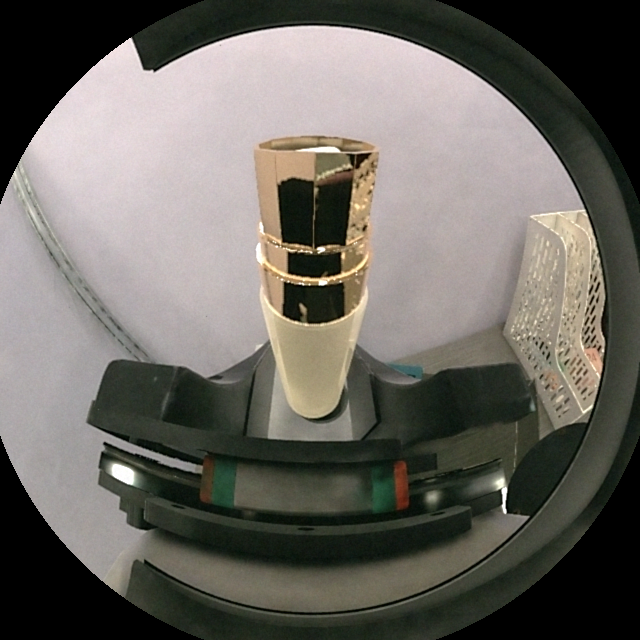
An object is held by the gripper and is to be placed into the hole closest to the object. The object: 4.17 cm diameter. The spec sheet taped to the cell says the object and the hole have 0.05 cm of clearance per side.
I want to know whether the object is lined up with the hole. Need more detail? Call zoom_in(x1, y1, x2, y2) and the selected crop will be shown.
zoom_in(160, 190, 430, 460)
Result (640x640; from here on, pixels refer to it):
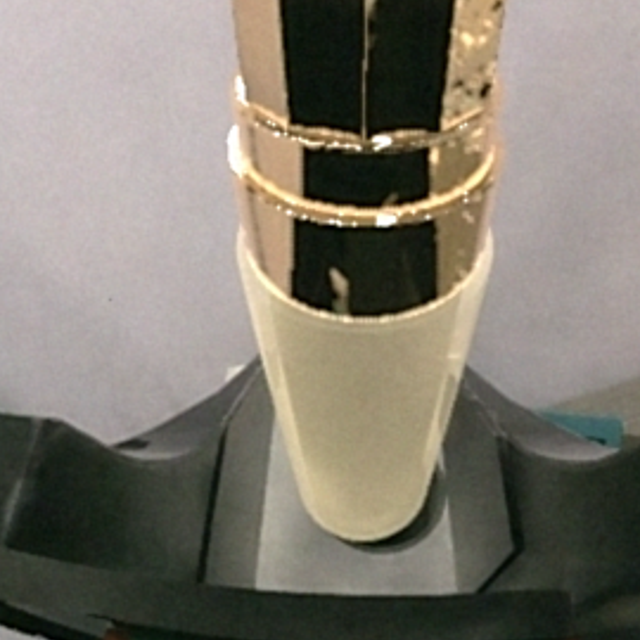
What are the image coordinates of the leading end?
(362, 481)
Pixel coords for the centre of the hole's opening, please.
(380, 490)
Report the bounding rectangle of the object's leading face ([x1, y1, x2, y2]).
[299, 425, 425, 541]
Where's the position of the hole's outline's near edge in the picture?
(379, 547)
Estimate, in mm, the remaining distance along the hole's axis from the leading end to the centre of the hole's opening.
Hard to tell at this size: roughly 2 to 23 mm. A closer look would settle it.
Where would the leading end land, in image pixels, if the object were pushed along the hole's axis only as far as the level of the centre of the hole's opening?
(363, 498)
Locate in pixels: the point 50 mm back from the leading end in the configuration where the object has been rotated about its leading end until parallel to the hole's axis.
(362, 413)
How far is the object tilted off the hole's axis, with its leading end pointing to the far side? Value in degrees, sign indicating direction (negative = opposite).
-1
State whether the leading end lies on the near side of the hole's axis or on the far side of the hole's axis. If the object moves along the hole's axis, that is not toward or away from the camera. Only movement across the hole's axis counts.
Near side
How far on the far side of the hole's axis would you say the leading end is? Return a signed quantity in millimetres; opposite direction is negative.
-3.5
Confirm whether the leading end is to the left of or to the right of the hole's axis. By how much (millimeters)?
Left, 6.3 mm
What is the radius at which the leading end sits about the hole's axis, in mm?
7.2 mm
